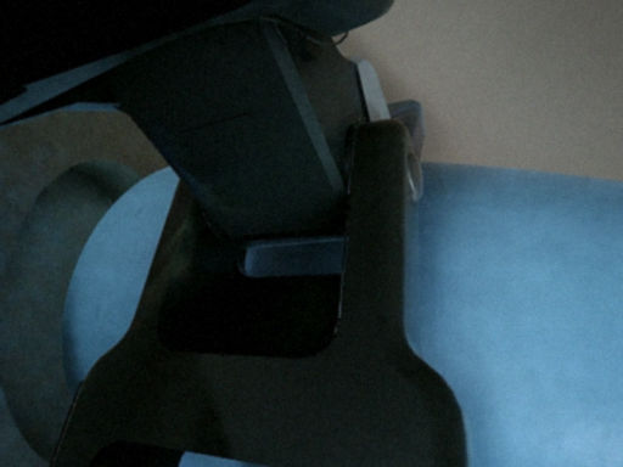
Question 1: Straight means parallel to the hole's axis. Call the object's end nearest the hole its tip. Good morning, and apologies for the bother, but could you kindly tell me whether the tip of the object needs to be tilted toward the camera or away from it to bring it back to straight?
Toward
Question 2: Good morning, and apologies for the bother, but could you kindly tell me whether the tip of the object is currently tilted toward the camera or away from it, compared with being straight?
Away
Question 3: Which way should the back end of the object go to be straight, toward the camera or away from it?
Away from the camera, by 24°.
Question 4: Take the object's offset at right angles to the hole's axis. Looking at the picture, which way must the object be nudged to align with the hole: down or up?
Up
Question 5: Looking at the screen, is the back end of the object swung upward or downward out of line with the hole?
downward
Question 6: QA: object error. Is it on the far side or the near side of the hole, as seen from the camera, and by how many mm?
Far side, 3 mm
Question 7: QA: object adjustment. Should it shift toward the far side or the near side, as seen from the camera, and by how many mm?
Near side, 3 mm
